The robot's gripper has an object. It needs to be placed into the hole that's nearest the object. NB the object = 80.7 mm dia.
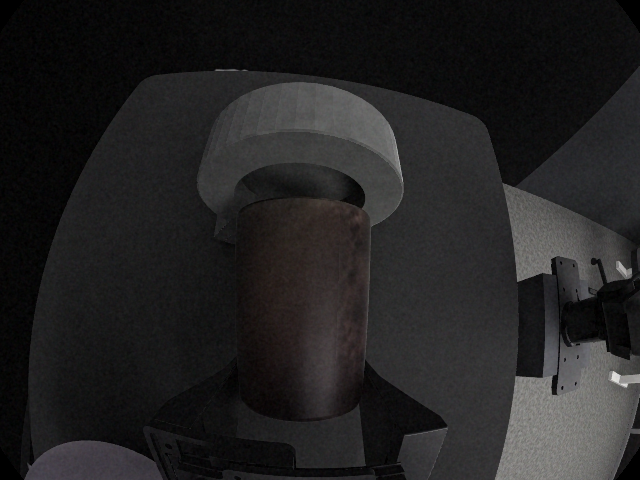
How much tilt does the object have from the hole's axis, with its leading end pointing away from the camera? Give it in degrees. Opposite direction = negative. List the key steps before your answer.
If it were straight, the object would be seen about 66° from end-on
It's seen about 73° from end-on
Its back end leans 73 - 66 = 7° farther from the camera, so its leading end points closer to the camera
So: -7

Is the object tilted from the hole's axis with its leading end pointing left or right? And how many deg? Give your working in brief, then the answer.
Leading end at (303, 220)
50 mm back along its center line: (301, 304)
If it were straight, that would be at (300, 304)
The difference has a component of 0.9 px right
At about 1.77 px/mm, that's 0.9 / 1.77 = 0.5 mm
Its back end leans asin(0.5 / 50) = 1° that way, so its leading end points left
So: left, 1°

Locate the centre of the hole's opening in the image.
(299, 202)

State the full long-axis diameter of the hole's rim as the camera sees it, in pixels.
131 px

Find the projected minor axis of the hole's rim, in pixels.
65 px

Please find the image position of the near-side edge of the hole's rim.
(300, 162)

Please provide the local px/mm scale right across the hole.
1.6

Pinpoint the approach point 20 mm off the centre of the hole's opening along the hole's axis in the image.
(297, 232)

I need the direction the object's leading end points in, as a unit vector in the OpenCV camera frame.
[0.01, -0.97, 0.22]

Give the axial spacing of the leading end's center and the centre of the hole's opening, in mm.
12.1 mm

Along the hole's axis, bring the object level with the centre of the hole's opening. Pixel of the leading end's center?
(304, 203)
